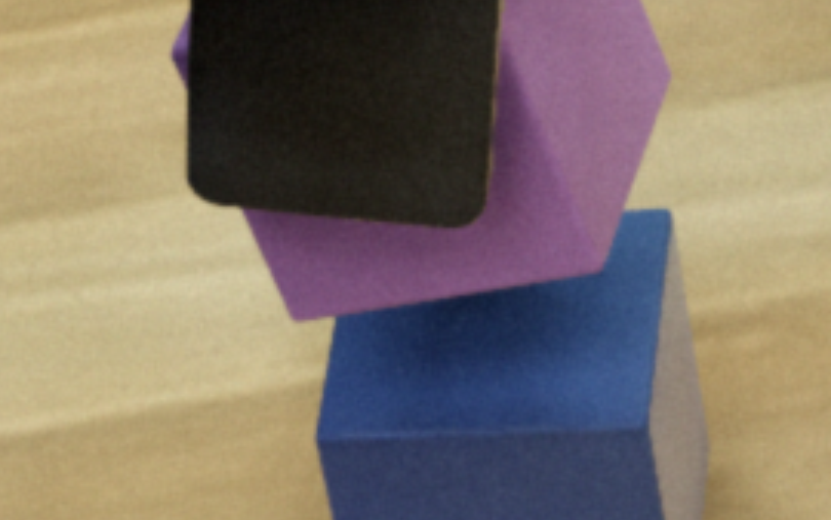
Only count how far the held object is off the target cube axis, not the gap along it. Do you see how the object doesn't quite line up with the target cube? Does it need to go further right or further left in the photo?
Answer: It needs to go further left.

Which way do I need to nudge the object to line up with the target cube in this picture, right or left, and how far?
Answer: Left, 0.9 mm

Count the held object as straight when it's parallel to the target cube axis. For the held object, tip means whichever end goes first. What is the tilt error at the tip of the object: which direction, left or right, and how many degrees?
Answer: Right, 11°

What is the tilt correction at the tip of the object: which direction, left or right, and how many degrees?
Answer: Left, 11°

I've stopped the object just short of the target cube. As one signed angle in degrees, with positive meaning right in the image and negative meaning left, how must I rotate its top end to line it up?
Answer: 11°

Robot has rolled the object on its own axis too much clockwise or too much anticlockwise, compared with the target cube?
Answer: clockwise

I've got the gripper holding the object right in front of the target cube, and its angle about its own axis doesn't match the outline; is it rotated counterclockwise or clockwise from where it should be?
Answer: It's rotated 7° clockwise from where it should be.

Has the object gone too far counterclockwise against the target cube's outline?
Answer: No

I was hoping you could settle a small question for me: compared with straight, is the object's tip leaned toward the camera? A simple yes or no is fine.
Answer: Yes

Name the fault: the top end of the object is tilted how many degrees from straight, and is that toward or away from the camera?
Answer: 8 degrees away from the camera

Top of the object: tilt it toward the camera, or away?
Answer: Toward
